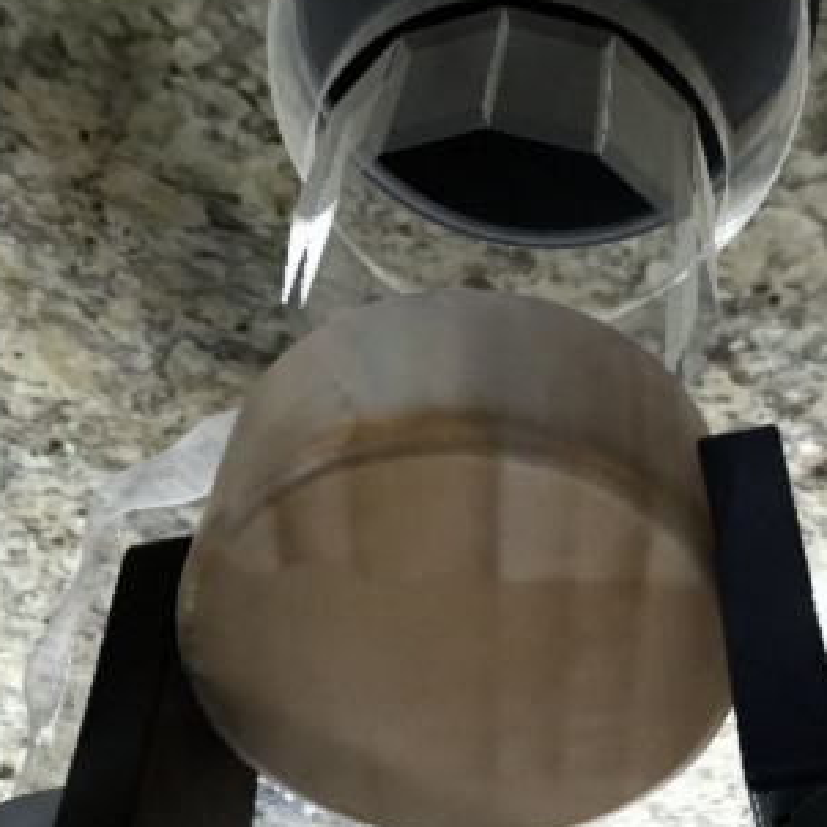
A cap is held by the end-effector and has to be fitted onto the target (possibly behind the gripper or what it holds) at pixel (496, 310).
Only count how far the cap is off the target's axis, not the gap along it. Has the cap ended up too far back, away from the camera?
Yes

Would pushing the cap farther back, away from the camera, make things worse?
Yes

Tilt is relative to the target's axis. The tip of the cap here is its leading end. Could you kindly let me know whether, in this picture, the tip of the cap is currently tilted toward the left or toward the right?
The tip is tilted toward the left.

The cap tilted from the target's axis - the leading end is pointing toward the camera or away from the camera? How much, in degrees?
away, 7°

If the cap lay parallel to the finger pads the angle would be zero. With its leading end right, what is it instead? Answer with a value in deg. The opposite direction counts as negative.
0

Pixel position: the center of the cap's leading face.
(472,507)

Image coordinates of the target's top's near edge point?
(527,112)

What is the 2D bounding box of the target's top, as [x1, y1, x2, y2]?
[283, 111, 713, 469]

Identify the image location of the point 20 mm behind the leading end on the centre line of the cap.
(460,646)

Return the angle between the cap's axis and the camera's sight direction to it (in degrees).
38°

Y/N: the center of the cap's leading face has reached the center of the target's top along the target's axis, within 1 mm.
no

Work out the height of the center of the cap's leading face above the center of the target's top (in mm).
14.0 mm

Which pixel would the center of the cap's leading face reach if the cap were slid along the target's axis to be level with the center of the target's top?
(486,416)

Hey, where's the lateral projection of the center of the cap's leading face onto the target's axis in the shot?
(481,400)

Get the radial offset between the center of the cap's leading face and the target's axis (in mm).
13.9 mm
